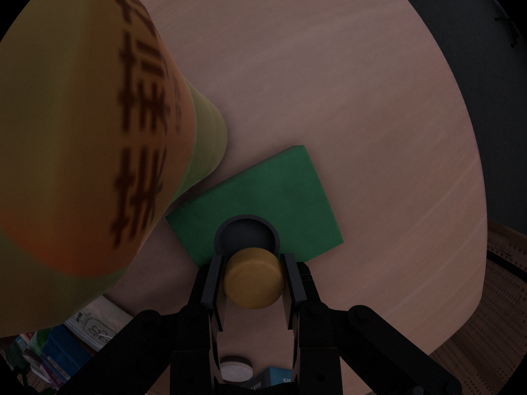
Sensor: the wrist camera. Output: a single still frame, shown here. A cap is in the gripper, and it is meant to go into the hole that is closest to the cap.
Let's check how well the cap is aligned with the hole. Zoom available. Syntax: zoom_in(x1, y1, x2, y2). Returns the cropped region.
zoom_in(220, 200, 340, 320)
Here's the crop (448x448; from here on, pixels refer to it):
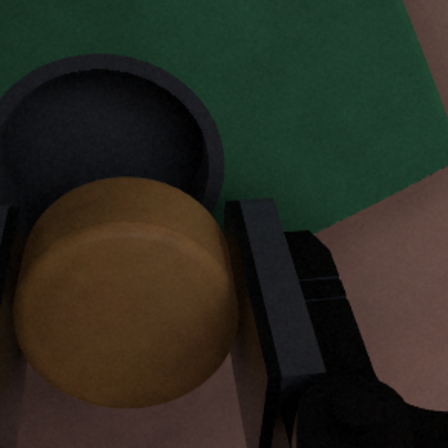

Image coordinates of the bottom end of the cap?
[126, 267]

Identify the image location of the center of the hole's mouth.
[100, 171]

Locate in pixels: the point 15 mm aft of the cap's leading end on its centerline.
[126, 320]

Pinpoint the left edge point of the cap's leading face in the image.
[24, 264]

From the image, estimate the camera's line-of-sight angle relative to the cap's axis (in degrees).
29 degrees

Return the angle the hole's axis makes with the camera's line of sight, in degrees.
27 degrees

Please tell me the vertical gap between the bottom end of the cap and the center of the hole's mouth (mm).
16 mm

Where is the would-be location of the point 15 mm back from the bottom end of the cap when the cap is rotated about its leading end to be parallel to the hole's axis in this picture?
[128, 328]

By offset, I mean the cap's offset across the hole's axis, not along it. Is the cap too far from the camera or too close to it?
Too far from the camera, by 8 mm.

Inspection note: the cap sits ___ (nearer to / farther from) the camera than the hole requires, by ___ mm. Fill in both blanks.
Farther from, 8 mm

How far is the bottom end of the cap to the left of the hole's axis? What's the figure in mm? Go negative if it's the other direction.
-4

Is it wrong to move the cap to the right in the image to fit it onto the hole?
Yes

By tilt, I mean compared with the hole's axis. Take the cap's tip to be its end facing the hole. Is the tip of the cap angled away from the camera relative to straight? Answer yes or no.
yes

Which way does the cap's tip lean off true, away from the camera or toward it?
Away

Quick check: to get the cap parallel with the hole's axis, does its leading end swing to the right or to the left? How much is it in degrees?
left, 1 degree

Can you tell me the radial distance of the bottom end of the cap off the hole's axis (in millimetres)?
9 mm
